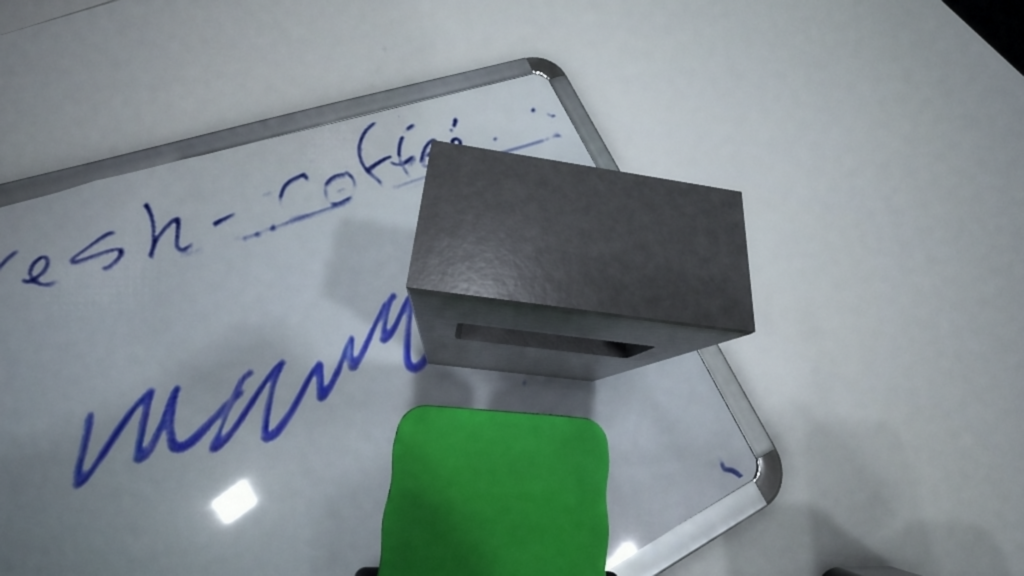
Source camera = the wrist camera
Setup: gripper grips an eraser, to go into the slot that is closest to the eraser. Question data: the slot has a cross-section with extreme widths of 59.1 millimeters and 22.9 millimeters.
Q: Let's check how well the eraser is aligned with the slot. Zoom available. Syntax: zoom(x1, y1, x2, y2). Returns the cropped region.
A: zoom(270, 106, 740, 576)
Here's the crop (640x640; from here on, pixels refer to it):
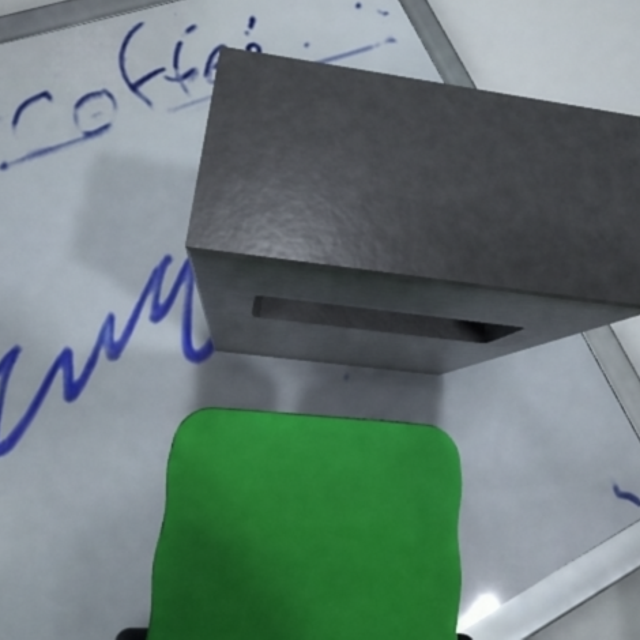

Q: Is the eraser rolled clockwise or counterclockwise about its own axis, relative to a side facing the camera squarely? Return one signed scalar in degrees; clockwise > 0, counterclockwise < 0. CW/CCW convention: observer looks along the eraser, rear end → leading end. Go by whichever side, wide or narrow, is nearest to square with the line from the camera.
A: 7

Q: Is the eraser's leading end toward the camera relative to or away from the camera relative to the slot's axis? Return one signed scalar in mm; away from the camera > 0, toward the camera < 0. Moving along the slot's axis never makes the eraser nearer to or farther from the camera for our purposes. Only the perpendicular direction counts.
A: -5.4

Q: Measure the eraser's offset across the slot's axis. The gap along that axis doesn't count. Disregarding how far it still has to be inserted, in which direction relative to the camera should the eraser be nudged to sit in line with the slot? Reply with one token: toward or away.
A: away

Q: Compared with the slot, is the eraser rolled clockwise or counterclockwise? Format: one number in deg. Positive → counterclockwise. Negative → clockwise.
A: 0

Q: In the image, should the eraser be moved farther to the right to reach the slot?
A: Yes

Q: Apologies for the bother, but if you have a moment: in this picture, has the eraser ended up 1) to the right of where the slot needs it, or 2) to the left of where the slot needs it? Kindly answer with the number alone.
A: 2

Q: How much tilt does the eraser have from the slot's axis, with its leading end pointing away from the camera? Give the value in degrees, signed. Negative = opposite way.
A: -1

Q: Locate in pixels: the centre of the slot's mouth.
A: [382, 321]

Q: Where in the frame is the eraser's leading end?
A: [318, 414]

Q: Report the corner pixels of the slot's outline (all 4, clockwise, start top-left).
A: [253, 294], [528, 327], [485, 343], [251, 316]

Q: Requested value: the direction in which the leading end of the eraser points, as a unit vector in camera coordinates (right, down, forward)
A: [0.07, -0.95, 0.31]

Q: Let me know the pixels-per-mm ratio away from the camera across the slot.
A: 0.9

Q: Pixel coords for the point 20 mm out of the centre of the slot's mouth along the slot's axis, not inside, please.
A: [377, 413]

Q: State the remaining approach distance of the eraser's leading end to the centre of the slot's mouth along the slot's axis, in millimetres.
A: 21.6 mm

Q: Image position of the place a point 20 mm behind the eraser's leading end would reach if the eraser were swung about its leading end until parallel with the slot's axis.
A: [308, 519]

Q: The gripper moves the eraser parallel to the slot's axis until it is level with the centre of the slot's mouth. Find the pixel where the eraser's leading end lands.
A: [327, 312]
